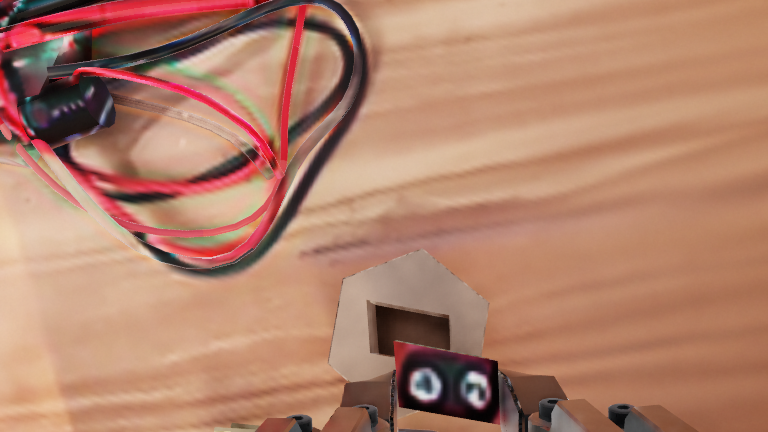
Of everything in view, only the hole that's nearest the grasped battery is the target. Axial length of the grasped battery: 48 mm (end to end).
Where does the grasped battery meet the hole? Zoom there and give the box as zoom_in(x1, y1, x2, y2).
zoom_in(290, 152, 570, 432)
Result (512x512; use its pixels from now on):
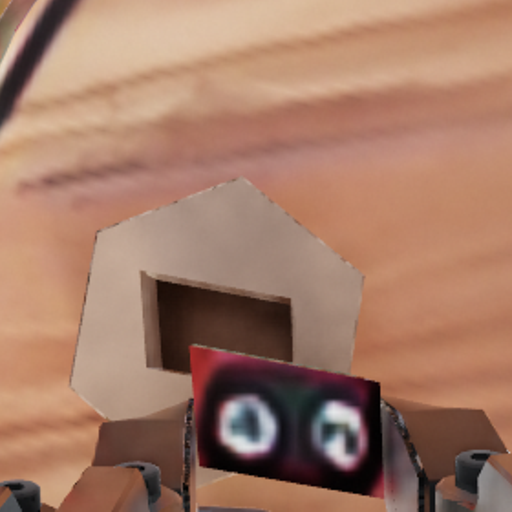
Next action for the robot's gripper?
Swing the grasped battery's back end 4° to the left, pivoting on its leading end. Shift the grasped battery 10 mm to the left and 13 mm toward the top of the picture. Then guide it straight in.
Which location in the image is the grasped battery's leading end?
(273, 406)
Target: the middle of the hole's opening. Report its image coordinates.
(216, 331)
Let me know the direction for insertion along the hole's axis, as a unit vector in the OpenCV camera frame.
[0.09, 0.16, 0.98]
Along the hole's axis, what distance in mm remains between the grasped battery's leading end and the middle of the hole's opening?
Hard to tell when looking along the axis: probably 4 to 32 mm. A look from the side would help.
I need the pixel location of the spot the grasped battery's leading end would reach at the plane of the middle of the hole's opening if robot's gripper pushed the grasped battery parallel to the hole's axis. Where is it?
(275, 405)
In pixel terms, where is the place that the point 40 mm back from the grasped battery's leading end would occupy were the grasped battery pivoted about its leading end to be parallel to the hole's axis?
(266, 412)
